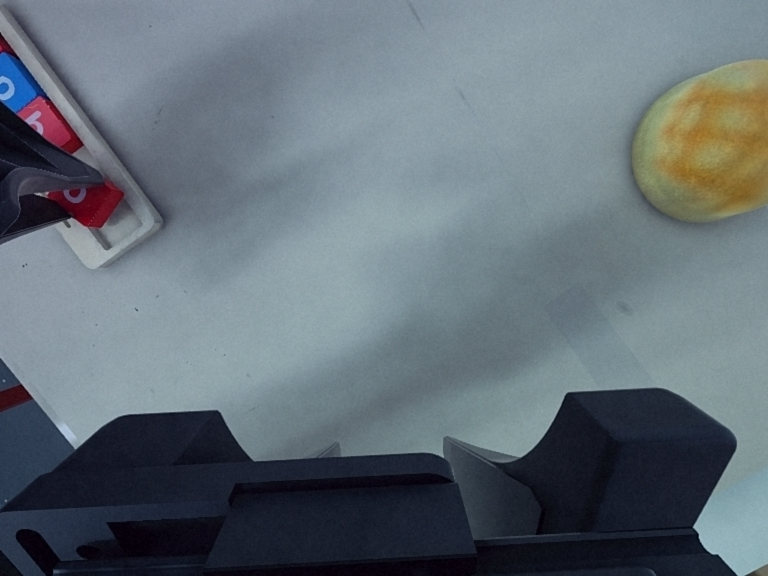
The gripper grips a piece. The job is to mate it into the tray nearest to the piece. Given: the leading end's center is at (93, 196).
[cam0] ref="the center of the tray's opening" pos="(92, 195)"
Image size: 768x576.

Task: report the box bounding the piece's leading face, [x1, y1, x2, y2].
[61, 162, 126, 230]
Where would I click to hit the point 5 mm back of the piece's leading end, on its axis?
(85, 195)
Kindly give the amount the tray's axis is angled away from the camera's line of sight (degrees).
46°
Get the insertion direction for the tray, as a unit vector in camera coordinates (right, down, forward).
[0.00, -0.11, 0.99]
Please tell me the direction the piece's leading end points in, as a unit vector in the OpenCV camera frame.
[0.00, -0.11, 0.99]
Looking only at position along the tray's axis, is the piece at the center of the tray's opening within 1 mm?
Yes
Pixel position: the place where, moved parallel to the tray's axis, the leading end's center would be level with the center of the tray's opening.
(94, 197)
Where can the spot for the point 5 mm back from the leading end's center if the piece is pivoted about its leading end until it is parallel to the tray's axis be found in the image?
(85, 195)
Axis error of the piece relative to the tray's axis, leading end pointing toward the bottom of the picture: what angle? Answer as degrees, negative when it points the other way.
0
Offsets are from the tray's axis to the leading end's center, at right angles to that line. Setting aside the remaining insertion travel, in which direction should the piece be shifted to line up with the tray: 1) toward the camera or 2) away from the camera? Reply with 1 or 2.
2
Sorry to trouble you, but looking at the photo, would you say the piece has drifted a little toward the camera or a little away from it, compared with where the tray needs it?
toward
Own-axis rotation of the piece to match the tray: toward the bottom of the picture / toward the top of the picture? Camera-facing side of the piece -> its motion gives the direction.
Down
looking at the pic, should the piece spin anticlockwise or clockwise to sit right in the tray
clockwise
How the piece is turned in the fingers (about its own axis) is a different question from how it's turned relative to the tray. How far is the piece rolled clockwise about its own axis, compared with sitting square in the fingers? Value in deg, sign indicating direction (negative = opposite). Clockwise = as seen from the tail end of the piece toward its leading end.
-10
